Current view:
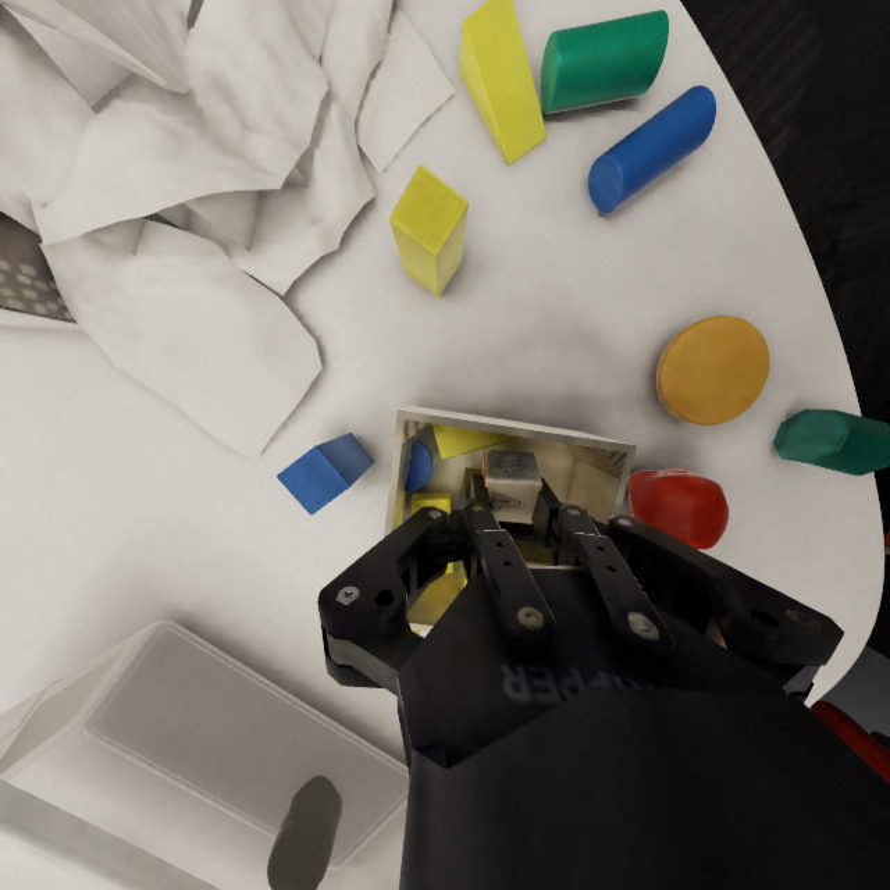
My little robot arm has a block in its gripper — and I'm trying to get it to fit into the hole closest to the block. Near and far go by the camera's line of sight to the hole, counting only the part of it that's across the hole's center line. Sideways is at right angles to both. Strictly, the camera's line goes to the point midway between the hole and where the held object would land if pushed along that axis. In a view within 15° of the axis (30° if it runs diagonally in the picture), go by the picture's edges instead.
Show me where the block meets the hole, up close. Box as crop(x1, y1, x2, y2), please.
crop(440, 430, 580, 570)
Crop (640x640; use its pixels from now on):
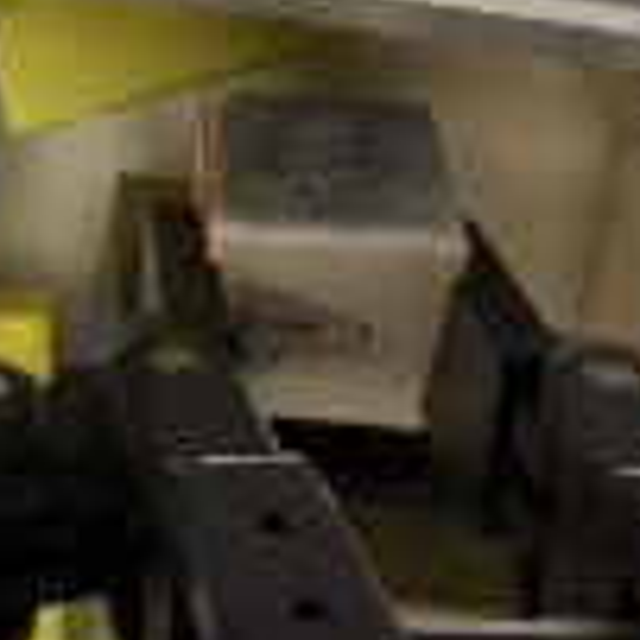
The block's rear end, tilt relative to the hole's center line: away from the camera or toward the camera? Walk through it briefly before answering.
If it were straight, the block would be seen about 39° from end-on
It's seen about 47° from end-on
Its rear end leans 47 - 39 = 8° away from the camera, so its leading end points toward the camera
Final answer: Away
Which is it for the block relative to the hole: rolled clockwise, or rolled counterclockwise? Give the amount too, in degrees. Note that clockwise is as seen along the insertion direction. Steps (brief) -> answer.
Across its leading end, its midline runs from [185, 329] to [406, 347]
Matched to the hole, that would run from [185, 332] to [405, 343]
So it's rolled about 3° clockwise
Final answer: Clockwise, 3 deg
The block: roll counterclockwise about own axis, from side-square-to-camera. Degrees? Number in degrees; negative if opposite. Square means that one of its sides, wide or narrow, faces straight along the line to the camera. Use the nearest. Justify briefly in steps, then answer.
Across its leading end, its midline runs from [185, 329] to [406, 347]
Square to the camera, that would run from [186, 314] to [407, 362]
So it's rolled about 11° counterclockwise
Final answer: 11
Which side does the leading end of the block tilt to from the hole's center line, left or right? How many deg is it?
Right, 9 deg
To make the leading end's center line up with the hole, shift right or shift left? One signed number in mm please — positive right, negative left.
0.5
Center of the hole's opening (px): [288, 362]
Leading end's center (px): [294, 338]
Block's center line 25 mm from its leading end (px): [321, 191]
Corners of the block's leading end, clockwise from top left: [184, 256], [390, 272], [424, 433], [185, 412]
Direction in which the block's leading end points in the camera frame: [-0.02, 0.84, 0.54]
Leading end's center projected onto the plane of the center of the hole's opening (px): [286, 358]
